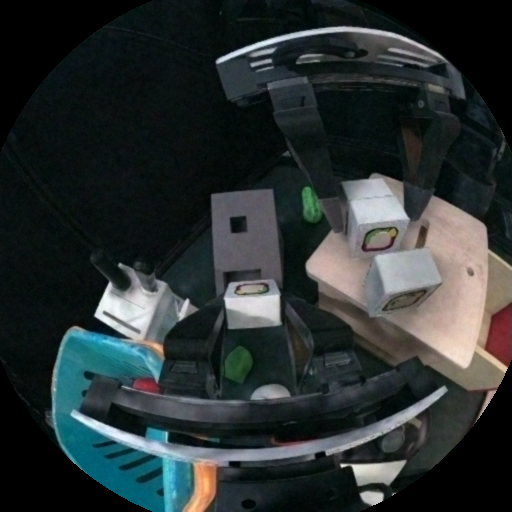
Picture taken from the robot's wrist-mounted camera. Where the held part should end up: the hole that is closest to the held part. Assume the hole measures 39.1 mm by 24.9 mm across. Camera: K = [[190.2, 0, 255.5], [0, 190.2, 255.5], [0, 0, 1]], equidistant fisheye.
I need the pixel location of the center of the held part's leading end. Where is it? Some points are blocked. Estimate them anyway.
(252, 293)
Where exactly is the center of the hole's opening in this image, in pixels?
(242, 282)
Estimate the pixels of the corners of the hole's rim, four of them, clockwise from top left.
(222, 271), (261, 268), (263, 293), (224, 296)
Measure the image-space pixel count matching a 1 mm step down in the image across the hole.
1.0
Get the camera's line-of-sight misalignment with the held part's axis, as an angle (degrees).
19.9°
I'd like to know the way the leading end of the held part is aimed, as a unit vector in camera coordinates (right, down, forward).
[-0.03, -0.15, 0.99]
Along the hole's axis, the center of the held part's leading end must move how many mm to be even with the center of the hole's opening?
Hard to tell when looking along the axis: about 23 to 43 mm. A look from the side would settle it.
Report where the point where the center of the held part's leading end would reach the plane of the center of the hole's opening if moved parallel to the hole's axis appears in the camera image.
(253, 289)
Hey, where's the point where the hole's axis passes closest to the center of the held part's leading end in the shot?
(239, 285)
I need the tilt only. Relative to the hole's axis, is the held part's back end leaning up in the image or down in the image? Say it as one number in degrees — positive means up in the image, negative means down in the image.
-13.3
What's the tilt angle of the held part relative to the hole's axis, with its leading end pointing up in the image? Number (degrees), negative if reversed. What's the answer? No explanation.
+13.3
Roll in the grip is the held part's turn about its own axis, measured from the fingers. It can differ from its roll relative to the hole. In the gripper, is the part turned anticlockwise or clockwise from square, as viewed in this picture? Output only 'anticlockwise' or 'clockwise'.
anticlockwise
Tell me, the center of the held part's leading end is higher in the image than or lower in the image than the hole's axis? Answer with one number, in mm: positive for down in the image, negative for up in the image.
+6.9
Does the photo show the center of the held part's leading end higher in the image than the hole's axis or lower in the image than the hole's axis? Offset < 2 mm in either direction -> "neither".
Lower
